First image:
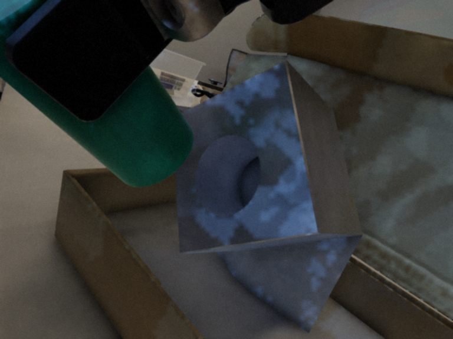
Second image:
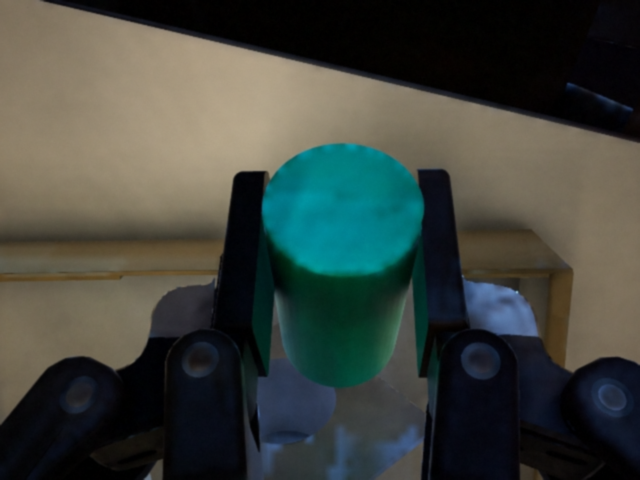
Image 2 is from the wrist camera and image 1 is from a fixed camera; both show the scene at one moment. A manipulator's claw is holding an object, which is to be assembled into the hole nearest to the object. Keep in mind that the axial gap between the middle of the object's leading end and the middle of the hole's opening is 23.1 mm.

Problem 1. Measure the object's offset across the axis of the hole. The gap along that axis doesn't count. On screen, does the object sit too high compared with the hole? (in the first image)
Yes

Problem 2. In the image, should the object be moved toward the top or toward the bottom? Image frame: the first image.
Bottom

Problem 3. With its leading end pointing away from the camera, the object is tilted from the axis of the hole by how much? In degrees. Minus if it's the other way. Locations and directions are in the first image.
6

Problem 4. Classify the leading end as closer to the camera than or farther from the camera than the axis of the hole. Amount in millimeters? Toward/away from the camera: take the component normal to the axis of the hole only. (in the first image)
17 mm farther

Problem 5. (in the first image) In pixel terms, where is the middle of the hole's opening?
(225, 174)

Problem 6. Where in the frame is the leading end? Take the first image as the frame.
(155, 151)

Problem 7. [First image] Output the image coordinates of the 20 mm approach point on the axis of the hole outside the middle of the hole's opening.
(190, 165)

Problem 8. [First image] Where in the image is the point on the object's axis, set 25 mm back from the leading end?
(113, 103)

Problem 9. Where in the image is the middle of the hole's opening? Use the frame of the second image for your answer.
(280, 397)

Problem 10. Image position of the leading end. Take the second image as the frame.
(338, 331)

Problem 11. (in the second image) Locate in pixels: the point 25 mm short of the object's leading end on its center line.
(340, 289)

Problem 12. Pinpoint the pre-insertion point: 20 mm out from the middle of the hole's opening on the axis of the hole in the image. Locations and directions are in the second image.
(277, 345)

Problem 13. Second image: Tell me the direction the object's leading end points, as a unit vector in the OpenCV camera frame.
[0.01, 0.53, 0.85]

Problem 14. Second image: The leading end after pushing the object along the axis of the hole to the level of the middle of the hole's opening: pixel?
(337, 391)

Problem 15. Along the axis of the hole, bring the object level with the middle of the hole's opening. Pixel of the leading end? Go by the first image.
(196, 163)
